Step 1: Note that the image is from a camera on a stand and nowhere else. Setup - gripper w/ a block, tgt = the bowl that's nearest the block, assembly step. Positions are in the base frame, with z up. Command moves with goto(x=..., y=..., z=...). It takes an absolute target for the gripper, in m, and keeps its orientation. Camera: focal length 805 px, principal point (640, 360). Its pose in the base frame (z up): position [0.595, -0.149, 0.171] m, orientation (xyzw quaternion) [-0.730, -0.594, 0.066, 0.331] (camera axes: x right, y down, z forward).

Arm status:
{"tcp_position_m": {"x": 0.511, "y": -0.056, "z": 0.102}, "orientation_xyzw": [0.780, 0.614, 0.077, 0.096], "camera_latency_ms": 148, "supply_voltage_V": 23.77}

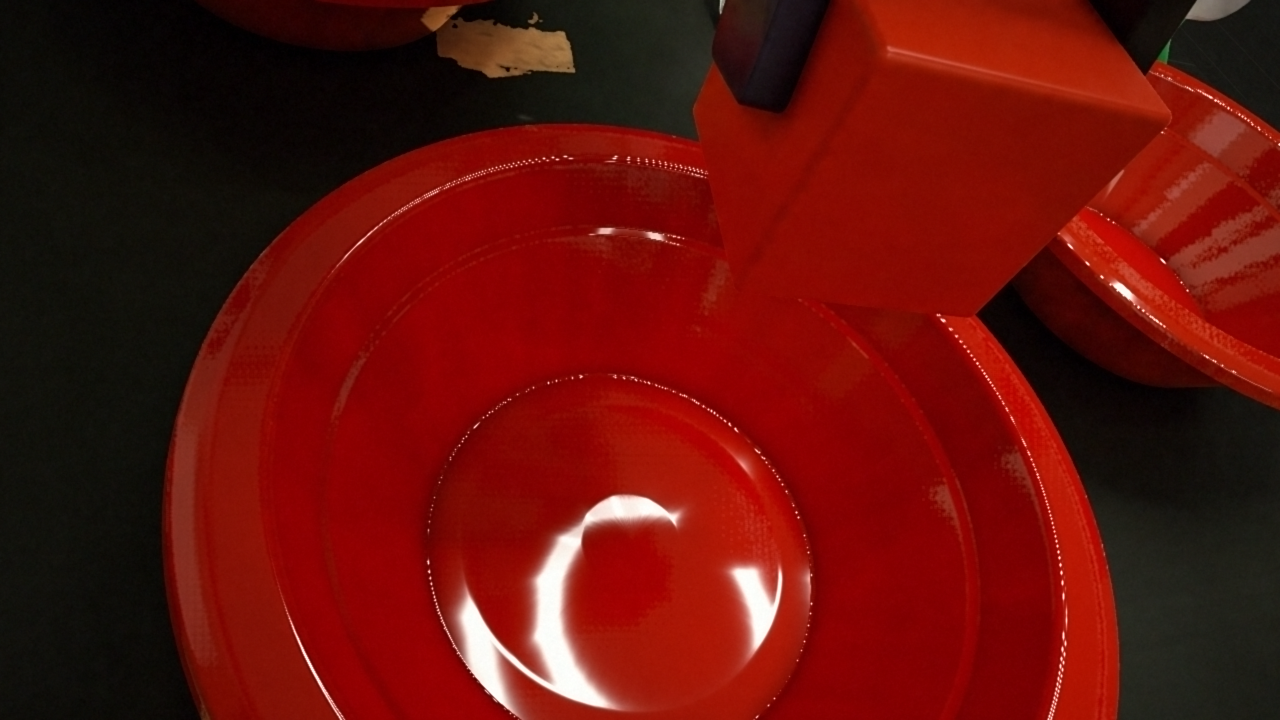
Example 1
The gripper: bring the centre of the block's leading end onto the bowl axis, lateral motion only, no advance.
goto(x=0.538, y=-0.078, z=0.102)
